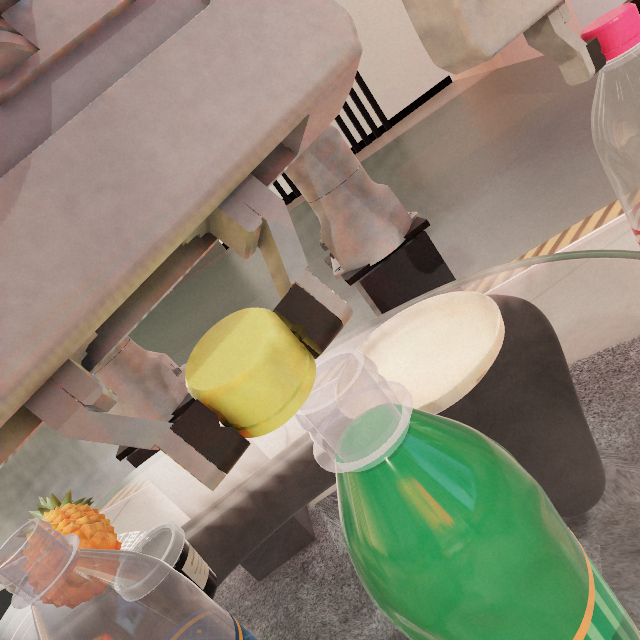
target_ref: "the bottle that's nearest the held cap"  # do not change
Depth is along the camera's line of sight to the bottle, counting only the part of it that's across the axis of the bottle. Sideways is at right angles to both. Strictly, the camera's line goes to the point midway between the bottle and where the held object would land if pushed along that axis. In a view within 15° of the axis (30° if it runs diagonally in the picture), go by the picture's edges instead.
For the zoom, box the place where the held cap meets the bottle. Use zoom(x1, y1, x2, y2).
zoom(160, 290, 450, 580)
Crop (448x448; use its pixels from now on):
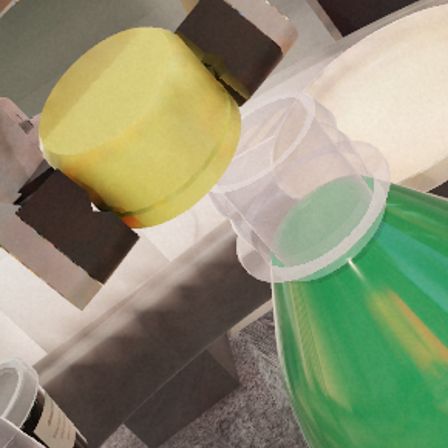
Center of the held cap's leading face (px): (167,153)
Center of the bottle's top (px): (256,139)
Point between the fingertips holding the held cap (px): (199,172)
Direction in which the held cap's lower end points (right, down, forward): [0.50, 0.65, 0.58]
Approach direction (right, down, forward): [0.58, 0.74, 0.34]
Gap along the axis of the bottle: 6.2 mm
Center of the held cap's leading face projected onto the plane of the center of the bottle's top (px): (188,176)
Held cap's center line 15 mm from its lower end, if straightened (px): (115,93)
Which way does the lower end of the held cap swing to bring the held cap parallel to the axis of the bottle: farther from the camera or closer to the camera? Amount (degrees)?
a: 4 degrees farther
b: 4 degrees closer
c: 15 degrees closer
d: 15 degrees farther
c
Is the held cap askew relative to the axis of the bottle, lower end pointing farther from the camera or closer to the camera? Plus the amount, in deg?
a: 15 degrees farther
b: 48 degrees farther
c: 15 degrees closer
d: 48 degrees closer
a
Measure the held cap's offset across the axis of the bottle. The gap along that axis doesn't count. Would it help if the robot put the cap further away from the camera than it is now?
No
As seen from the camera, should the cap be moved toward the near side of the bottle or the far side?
near
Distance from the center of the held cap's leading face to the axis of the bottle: 15.4 mm
